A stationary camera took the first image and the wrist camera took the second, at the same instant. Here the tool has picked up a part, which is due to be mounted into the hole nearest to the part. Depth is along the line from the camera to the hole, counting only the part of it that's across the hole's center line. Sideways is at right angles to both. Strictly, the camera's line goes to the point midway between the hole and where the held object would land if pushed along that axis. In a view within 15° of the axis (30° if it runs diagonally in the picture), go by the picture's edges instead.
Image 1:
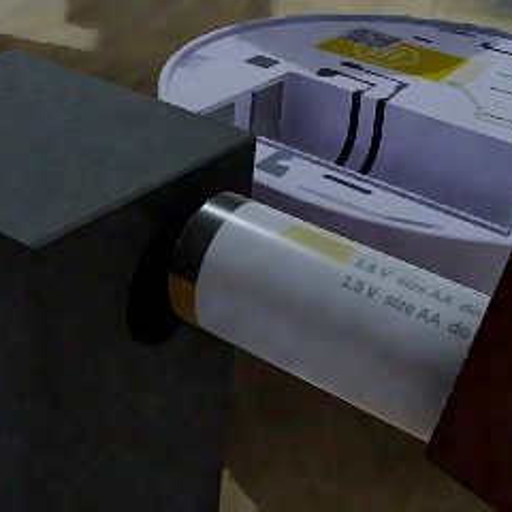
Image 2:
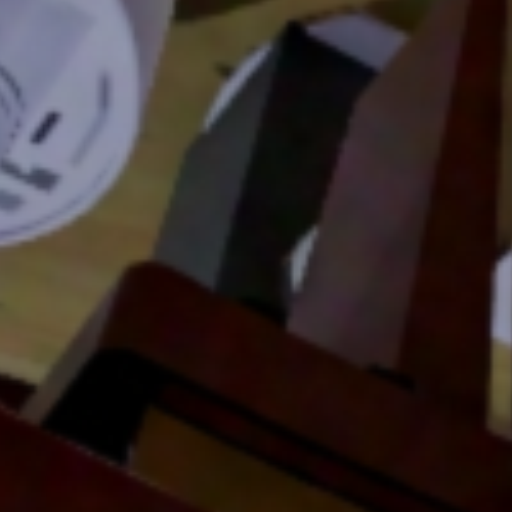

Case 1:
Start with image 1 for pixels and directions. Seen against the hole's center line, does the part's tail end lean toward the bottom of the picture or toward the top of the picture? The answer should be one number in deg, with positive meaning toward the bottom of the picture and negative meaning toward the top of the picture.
1
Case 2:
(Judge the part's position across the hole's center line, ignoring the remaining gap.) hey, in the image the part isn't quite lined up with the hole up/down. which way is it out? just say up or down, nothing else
up
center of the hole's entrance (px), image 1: (171,279)
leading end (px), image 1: (204,253)
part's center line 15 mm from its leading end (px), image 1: (328,308)
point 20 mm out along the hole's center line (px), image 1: (333,354)
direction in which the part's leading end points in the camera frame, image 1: [-0.81, -0.24, 0.53]
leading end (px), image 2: (327,294)
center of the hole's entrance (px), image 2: (331,285)
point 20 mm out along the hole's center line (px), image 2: (410,215)
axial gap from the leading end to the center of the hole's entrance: 0.003 m
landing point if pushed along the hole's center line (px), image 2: (316,304)
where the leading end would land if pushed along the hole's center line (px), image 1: (182,243)
